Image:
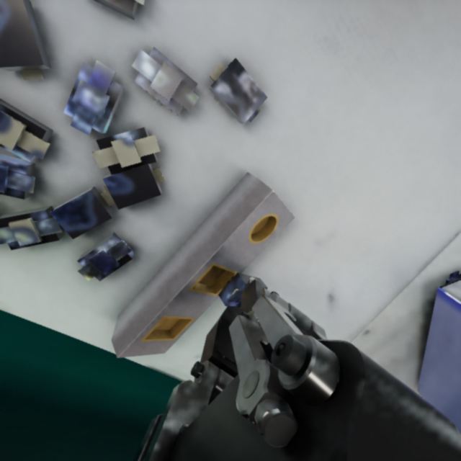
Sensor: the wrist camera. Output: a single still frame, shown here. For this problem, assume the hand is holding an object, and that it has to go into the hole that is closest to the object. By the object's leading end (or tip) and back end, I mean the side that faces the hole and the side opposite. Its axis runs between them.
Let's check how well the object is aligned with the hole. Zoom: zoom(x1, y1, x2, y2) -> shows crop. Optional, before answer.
zoom(170, 200, 290, 320)
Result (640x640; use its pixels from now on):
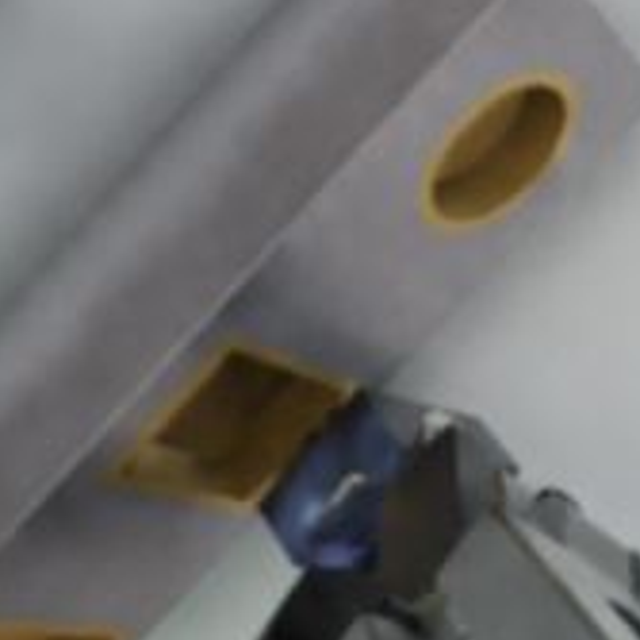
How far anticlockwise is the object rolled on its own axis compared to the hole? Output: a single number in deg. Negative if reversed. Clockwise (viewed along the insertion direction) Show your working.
Across its leading end, its midline runs from [324, 515] to [422, 403]
Matched to the hole, that would run from [319, 514] to [427, 405]
So it's rolled about 7° anticlockwise
Final answer: 7
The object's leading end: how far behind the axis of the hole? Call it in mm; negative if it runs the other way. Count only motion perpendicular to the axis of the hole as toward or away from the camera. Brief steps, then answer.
Leading end at [373, 459], hole at [240, 431]
Gap along the axis ≈ 11.6 mm
Pushed straight in, it lands at [320, 392]
Its miss has a component of 18.4 px away from the viewer
Scale that way ≈ 3.87 px/mm
Offset = 18.4 / 3.87 = 4.8 mm
Final answer: 4.8
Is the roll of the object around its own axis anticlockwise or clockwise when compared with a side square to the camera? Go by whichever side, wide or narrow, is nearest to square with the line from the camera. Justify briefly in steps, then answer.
Across its leading end, its midline runs from [324, 515] to [422, 403]
Square to the camera, that would run from [309, 507] to [436, 412]
So it's rolled about 24° anticlockwise
Final answer: Anticlockwise
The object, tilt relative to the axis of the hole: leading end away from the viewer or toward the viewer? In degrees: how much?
Away, 3 degrees
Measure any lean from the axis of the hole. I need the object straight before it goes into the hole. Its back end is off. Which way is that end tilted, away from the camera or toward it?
Toward the camera.
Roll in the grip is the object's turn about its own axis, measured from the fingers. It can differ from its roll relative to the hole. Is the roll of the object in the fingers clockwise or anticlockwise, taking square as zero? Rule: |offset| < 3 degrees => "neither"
neither
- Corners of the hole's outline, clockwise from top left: [233, 349], [348, 393], [245, 501], [118, 473]
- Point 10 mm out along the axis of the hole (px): [283, 492]
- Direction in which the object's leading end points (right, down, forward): [-0.50, -0.60, 0.63]
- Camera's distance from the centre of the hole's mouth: 17.1 cm
